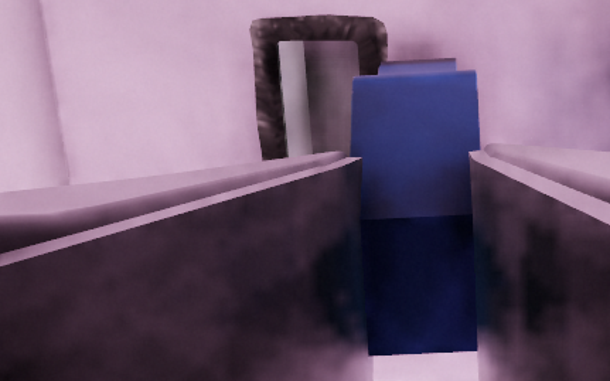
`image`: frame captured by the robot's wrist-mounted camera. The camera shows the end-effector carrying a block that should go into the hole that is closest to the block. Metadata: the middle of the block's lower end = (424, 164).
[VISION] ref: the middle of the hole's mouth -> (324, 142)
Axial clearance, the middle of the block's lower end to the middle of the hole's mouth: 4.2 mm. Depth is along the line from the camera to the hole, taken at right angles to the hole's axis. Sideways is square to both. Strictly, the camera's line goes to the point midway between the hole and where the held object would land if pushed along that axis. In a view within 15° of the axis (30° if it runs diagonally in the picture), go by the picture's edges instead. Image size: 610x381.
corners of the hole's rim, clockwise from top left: (274, 40), (358, 39), (371, 239), (293, 237)
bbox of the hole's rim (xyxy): [274, 39, 371, 239]
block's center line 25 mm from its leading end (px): (420, 277)
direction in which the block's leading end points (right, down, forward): [0.02, -0.26, 0.96]
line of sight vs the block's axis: 18 deg
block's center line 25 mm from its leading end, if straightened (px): (379, 316)
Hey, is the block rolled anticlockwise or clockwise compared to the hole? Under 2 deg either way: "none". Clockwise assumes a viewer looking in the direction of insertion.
none
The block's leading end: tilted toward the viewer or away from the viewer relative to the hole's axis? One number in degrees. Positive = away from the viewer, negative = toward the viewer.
9
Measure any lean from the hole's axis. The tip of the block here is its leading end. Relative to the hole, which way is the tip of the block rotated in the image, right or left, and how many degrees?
Left, 4 degrees
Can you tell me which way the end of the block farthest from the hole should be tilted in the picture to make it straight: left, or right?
Left
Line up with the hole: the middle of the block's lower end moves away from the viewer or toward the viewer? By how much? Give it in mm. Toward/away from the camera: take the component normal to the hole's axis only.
away, 3.6 mm
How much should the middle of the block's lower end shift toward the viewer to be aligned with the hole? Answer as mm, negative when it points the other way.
-3.6
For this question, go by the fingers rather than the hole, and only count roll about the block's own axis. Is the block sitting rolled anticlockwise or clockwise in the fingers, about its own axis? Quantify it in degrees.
anticlockwise, 1 deg
